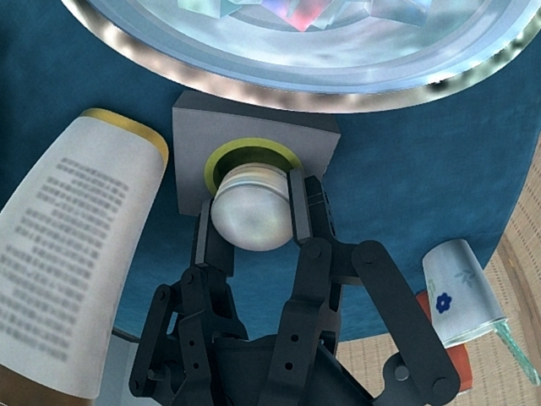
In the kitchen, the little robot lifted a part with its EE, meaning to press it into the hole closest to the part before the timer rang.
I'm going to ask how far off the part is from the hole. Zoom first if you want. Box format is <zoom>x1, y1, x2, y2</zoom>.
<zoom>170, 80, 350, 260</zoom>
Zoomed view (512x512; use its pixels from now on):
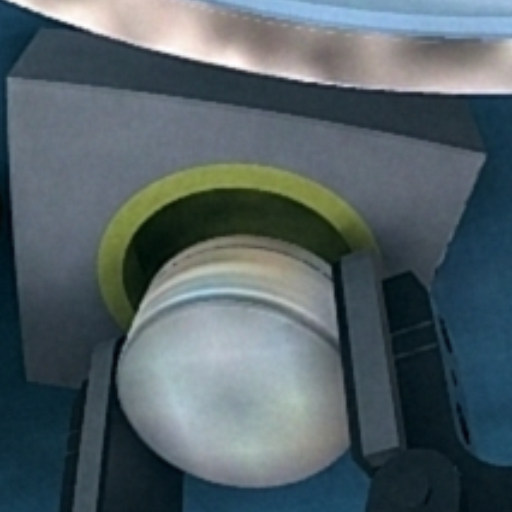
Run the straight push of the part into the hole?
No. Tilt the part's tail end 6° right and 9° away from the camera, pivoting on its leading end. Move the part 3.0 mm left and 7.7 mm toward the camera. Then slide it straight in.
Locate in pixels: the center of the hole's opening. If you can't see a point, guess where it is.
[239, 285]
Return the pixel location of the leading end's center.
[252, 335]
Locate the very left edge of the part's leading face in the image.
[141, 320]
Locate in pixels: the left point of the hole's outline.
[122, 277]
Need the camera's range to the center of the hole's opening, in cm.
13.2 cm
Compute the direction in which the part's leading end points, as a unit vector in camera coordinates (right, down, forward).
[0.10, -0.60, 0.79]
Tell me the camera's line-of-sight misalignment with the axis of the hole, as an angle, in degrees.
42
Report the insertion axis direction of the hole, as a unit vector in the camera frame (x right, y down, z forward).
[0.01, -0.73, 0.68]
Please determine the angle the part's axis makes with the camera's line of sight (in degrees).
37
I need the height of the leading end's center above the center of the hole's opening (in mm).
4.6
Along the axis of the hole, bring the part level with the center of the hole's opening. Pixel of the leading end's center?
[253, 317]
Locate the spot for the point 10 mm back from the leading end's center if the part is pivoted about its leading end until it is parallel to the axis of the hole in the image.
[250, 378]
